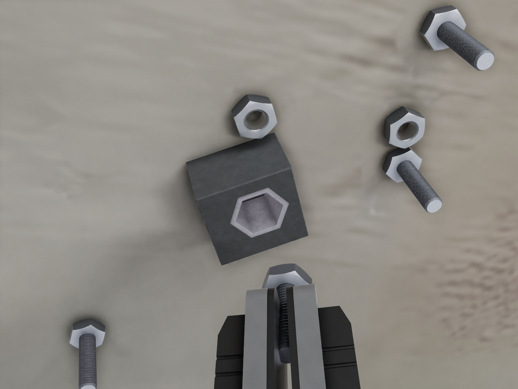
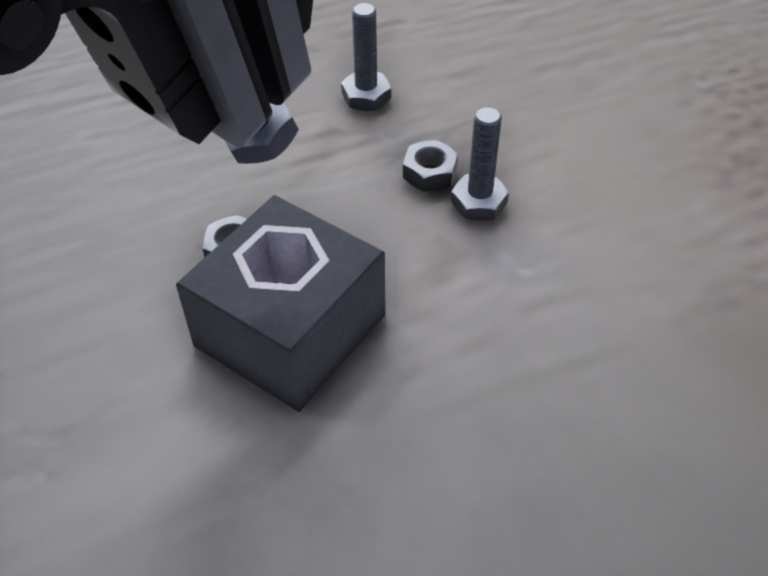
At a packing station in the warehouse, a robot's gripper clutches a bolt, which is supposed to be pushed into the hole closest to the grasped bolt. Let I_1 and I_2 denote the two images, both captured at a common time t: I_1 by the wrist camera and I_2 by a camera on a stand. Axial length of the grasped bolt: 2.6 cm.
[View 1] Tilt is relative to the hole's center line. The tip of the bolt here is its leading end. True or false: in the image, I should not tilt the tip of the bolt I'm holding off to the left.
False
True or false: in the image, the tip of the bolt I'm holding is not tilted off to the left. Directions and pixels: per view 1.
True
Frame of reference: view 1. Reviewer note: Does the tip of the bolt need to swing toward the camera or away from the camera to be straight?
The tip needs to swing 11° toward the camera.
